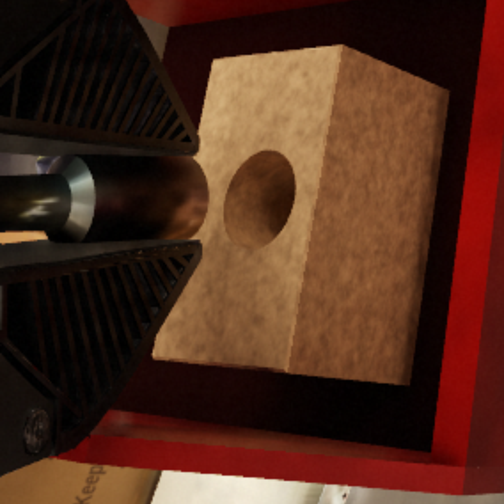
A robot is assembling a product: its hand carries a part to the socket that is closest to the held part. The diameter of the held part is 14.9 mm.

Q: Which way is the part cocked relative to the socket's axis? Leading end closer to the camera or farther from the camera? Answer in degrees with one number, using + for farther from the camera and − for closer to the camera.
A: +1
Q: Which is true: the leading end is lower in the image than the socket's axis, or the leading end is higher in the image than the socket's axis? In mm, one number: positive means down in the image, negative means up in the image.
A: +3
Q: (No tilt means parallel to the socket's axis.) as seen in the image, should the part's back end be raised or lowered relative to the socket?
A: it should be raised.
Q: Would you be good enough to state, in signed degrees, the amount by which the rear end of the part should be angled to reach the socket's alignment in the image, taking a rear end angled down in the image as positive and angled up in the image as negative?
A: -13°
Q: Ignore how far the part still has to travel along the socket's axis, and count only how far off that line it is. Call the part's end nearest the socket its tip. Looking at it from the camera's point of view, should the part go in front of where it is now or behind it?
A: front
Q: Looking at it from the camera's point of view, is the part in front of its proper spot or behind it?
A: behind
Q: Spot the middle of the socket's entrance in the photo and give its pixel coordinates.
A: [258, 199]
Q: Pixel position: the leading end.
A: [180, 198]
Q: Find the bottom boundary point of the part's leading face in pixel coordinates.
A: [175, 241]
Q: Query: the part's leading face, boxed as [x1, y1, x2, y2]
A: [153, 155, 208, 241]
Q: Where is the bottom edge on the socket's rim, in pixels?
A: [243, 250]
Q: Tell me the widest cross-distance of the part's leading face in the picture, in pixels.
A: 87
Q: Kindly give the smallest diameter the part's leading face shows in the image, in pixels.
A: 55
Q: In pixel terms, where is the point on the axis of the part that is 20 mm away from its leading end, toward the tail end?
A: [76, 201]
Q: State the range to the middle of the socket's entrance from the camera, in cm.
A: 21.6 cm
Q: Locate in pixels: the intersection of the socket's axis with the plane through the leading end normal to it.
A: [205, 185]
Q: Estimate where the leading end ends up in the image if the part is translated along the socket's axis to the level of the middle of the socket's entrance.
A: [234, 211]
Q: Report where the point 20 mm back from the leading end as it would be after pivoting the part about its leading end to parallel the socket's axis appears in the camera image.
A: [81, 174]
